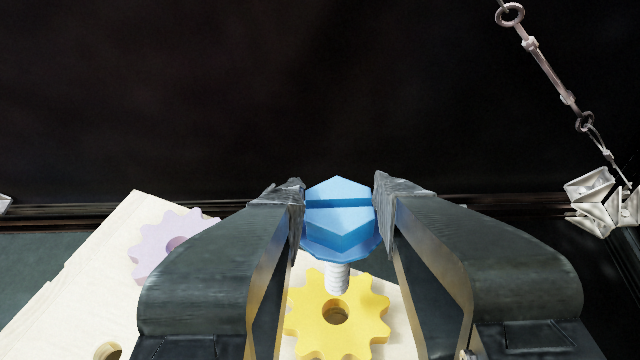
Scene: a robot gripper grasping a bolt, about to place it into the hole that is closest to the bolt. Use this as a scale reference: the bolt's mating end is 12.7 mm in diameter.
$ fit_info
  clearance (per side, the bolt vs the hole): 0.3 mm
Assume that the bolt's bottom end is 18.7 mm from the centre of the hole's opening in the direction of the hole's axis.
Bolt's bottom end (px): (337, 284)
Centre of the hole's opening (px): (335, 311)
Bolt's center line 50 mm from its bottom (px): (338, 218)
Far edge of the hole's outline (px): (336, 298)
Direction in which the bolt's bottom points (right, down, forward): [0.02, 0.67, 0.74]
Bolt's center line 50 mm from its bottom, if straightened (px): (340, 219)
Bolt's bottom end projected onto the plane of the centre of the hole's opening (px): (336, 303)

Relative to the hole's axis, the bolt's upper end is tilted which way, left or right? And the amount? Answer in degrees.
Left, 1°

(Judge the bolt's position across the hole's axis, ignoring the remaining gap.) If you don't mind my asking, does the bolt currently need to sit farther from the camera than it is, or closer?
closer

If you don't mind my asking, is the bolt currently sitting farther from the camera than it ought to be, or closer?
farther
